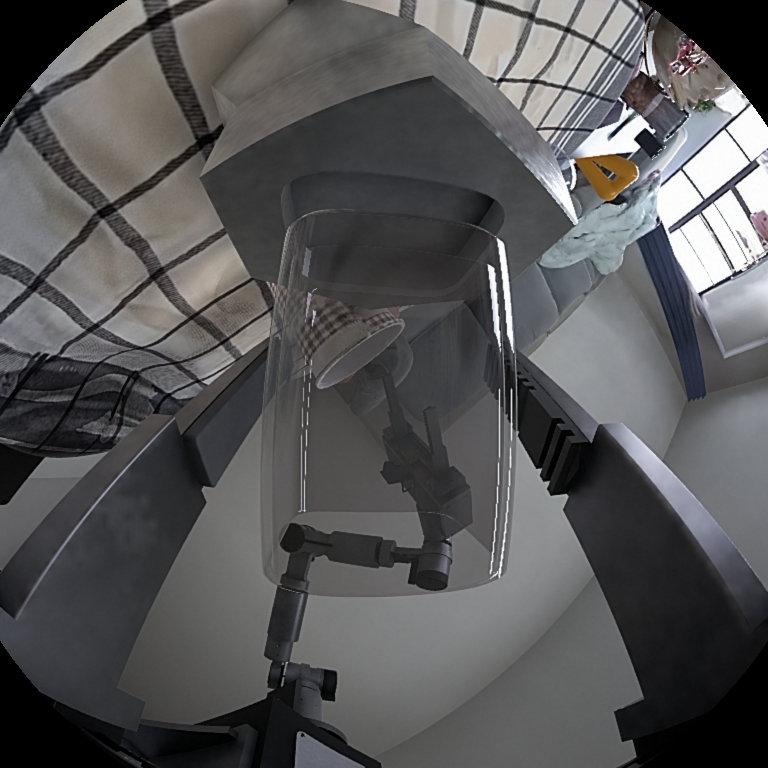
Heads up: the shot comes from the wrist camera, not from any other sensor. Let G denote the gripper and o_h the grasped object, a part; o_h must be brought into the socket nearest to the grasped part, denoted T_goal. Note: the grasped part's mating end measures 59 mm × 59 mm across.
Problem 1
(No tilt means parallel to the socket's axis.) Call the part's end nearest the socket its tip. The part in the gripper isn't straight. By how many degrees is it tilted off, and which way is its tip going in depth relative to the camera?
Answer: 4°, tip toward the camera
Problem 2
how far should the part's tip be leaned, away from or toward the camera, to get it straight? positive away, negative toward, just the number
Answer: +4°
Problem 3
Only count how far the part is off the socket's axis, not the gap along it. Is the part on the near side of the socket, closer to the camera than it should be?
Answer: Yes
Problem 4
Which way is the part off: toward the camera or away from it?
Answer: Toward the camera, 1.6 mm.
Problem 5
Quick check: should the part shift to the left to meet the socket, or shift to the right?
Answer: It should shift to the left.
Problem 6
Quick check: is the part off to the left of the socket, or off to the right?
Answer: It's off to the right.
